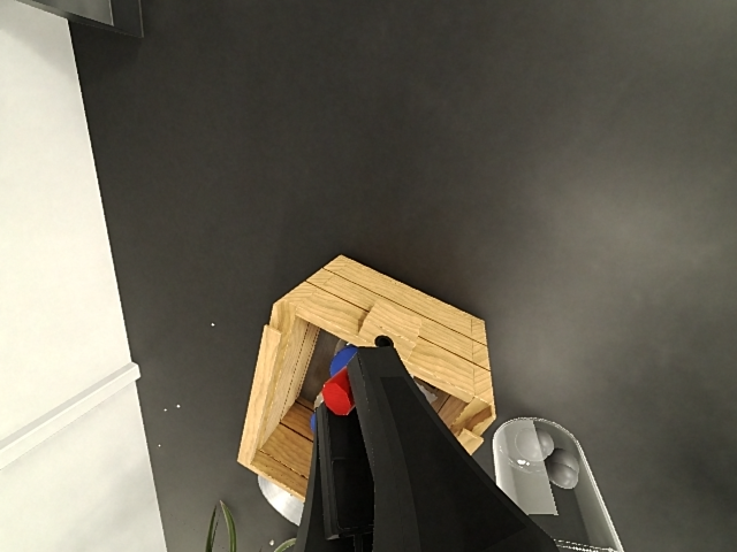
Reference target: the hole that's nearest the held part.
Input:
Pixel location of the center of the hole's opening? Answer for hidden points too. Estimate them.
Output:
(384,343)

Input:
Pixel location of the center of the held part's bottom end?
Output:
(389,348)

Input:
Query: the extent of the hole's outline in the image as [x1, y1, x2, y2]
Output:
[377, 337, 390, 349]

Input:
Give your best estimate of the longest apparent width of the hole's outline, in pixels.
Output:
13 px

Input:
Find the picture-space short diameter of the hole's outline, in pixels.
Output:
10 px

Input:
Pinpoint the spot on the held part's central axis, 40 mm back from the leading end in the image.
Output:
(344,390)

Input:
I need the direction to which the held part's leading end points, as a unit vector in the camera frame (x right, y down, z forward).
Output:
[0.53, -0.23, 0.82]

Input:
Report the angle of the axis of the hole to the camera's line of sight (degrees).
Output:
38°

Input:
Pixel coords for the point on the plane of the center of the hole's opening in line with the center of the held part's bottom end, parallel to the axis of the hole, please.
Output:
(389,346)

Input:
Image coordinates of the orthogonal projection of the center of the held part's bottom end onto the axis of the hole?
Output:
(383,345)

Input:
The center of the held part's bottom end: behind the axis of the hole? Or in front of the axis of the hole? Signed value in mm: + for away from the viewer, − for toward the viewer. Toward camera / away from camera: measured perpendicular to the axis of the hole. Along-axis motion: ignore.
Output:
+0.1

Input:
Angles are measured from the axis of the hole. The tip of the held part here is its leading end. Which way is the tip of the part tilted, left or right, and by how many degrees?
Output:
Right, 15 degrees

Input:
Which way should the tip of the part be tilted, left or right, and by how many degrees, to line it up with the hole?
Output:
Left, 15 degrees

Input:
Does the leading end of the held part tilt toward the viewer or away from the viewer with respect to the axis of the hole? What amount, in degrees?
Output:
Away, 1°
